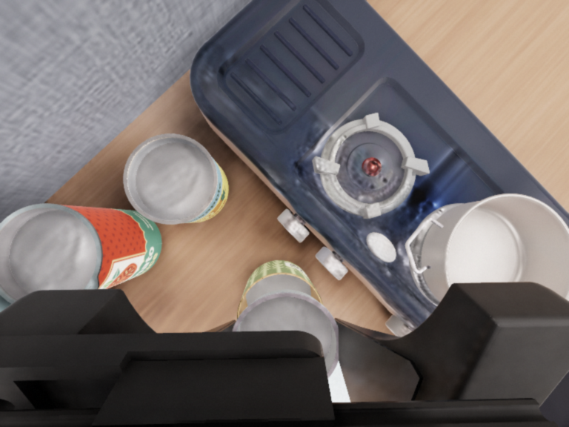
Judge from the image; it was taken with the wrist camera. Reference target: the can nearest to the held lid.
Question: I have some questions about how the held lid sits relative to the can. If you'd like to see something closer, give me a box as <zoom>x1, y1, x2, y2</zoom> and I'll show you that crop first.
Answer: <zoom>200, 217, 410, 427</zoom>
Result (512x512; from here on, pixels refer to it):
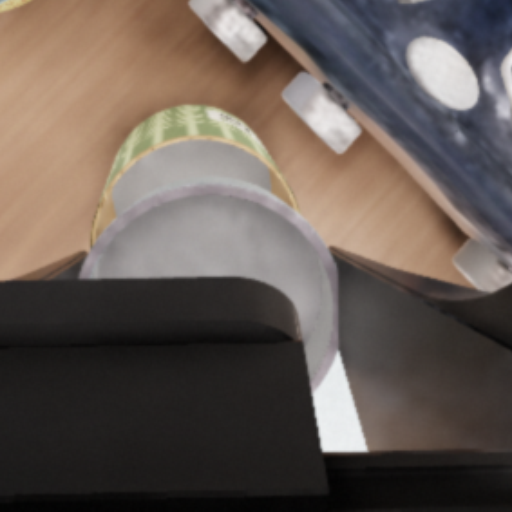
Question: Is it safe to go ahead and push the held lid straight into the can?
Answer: No. Swing the held lid's back end 4° right and 6° toward the camera, pivoting on its leading end. Shift the held lid 0.0010 m left and 0.0017 m toward the camera. Then guide it straight in.
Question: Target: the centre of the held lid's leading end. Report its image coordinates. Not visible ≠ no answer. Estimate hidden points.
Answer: (208, 287)
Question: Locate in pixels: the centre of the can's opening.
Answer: (198, 242)
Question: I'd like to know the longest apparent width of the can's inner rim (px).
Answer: 209 px
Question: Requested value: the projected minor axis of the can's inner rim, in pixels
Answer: 200 px
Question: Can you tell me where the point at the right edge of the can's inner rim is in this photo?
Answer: (298, 224)
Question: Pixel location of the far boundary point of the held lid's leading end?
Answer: (225, 394)
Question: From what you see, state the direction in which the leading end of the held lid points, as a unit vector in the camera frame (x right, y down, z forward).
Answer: [-0.02, -0.08, 1.00]
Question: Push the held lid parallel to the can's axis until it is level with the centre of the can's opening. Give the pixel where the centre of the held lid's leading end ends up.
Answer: (202, 247)
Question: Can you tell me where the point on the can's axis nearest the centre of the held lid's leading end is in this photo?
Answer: (204, 281)
